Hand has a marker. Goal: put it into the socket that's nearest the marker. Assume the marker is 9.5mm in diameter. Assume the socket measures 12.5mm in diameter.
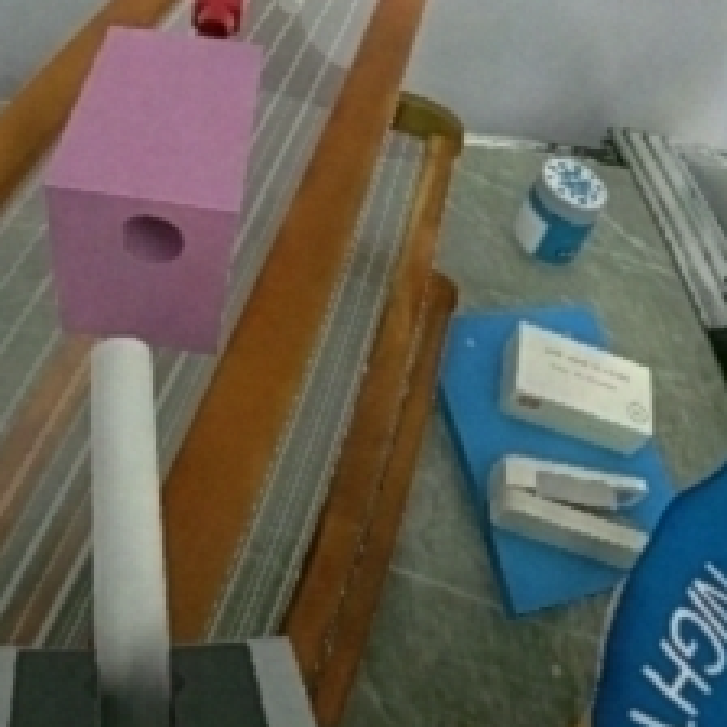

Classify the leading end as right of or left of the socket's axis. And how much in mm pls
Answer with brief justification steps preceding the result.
Leading end at (121, 355), socket at (151, 239)
Gap along the axis ≈ 26.0 mm
Pushed straight in, it lands at (149, 239)
Its miss has a component of 1.3 px left
Scale that way ≈ 5.44 px/mm
Offset = 1.3 / 5.44 = 0.2 mm
=> Left, 0.2 mm
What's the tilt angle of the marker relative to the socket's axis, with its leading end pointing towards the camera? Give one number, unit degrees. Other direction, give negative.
-4
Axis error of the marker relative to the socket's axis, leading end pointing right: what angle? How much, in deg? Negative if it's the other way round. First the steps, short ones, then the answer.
Leading end at (121, 355)
50 mm back along its center line: (132, 663)
If it were straight, that would be at (49, 657)
The difference has a component of 81.9 px right
At about 7.58 px/mm, that's 81.9 / 7.58 = 10.8 mm
Its rear end leans asin(10.8 / 50) = 12° that way, so its leading end points left
=> -12
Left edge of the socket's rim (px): (117, 231)
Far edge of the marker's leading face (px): (117, 371)
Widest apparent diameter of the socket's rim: 69 px
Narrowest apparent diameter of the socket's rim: 46 px
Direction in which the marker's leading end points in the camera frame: [-0.06, -0.78, 0.62]
